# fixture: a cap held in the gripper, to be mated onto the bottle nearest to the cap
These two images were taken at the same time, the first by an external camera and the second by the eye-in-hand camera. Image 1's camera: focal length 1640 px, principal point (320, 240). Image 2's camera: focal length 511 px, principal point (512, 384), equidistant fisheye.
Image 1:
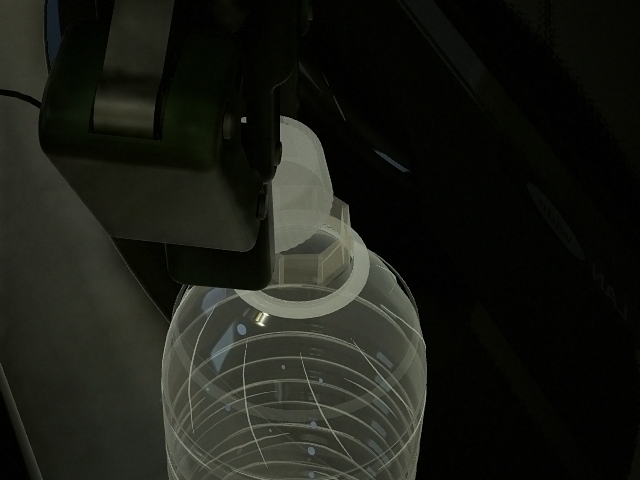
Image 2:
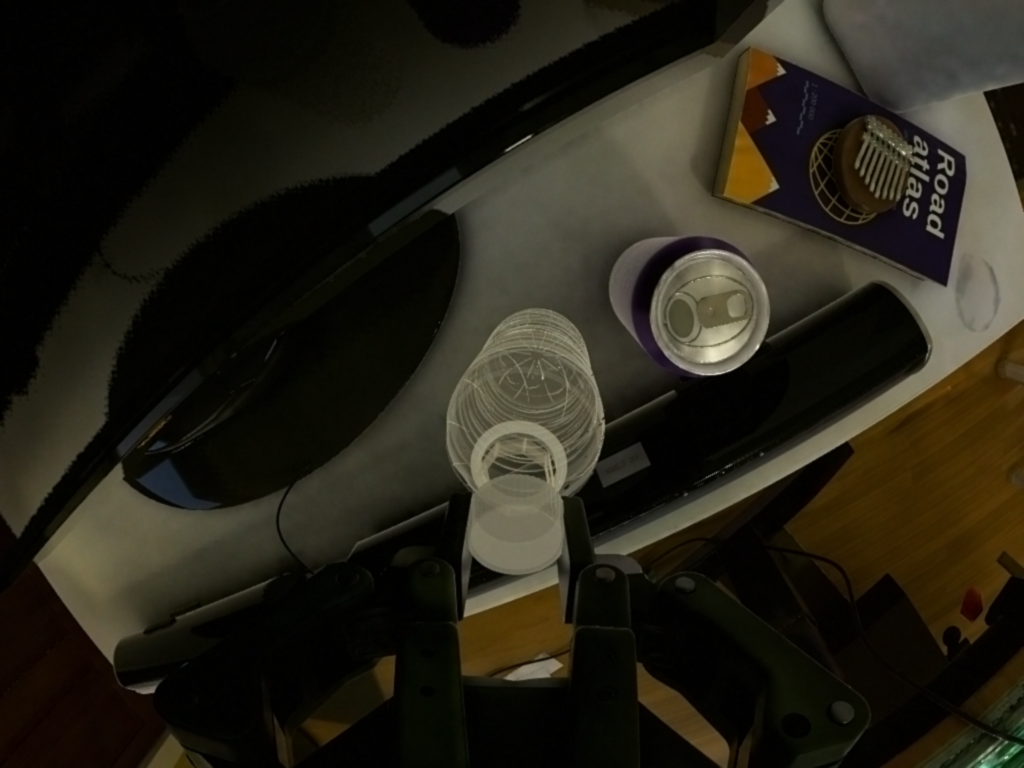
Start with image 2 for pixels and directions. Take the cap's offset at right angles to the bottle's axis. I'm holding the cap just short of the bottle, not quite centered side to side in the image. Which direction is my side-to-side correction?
Leftward.

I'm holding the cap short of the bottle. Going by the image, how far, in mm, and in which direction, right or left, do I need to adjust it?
1.8 mm, left

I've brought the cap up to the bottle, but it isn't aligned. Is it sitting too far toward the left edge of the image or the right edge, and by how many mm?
The right edge, 1.8 mm

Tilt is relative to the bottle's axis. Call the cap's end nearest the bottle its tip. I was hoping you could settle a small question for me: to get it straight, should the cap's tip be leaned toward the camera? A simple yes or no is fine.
No

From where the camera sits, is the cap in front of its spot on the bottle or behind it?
behind

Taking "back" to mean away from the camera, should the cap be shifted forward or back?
forward

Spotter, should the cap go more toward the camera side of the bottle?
Yes

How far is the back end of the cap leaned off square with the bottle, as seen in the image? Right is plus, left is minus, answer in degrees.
5°

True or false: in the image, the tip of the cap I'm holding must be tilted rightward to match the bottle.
True

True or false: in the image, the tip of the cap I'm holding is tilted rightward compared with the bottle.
False
